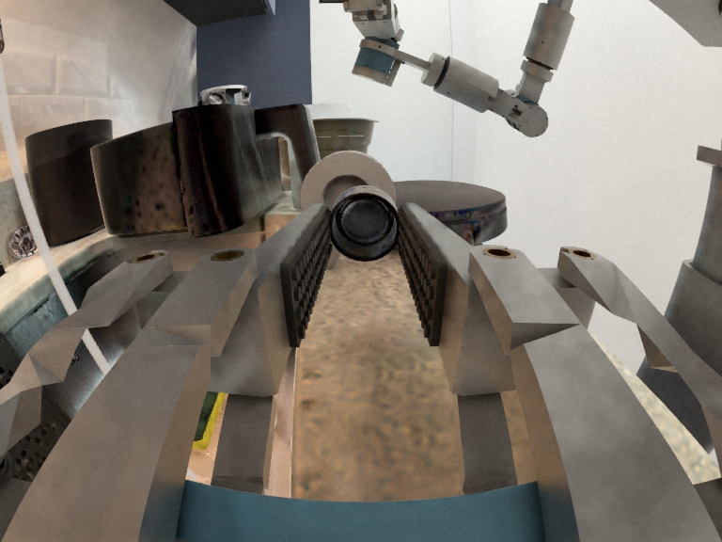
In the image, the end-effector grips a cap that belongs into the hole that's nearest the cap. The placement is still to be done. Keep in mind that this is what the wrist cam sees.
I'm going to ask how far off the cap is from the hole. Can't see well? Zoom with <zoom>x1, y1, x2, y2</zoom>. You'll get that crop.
<zoom>280, 160, 440, 320</zoom>
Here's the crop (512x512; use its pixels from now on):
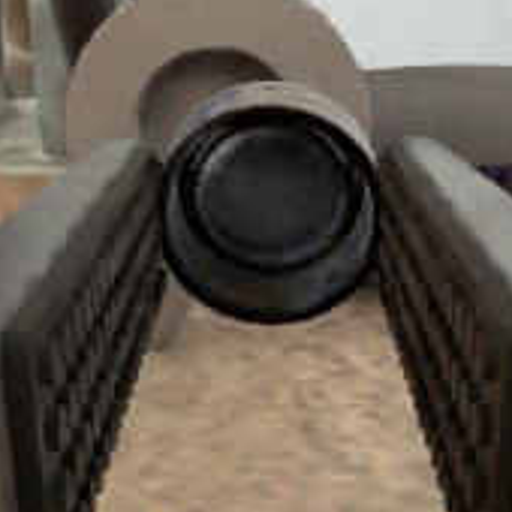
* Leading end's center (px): (270, 183)
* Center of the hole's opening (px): (216, 128)
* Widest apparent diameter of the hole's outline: 168 px
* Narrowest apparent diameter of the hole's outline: 159 px
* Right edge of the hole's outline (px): (300, 128)
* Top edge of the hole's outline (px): (215, 45)
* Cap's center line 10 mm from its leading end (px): (270, 208)
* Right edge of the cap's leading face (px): (377, 184)
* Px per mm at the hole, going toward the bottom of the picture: 5.3
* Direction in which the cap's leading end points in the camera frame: [0.01, -0.48, 0.88]
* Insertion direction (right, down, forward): [0.01, -0.42, 0.91]
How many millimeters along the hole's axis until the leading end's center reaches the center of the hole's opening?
Hard to tell when looking along the axis: roughly 44 to 64 mm. A look from the side would help.
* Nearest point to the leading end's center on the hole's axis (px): (199, 202)
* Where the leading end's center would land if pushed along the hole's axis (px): (269, 114)
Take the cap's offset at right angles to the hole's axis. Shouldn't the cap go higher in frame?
No
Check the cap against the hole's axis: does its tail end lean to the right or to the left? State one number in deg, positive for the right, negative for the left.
0
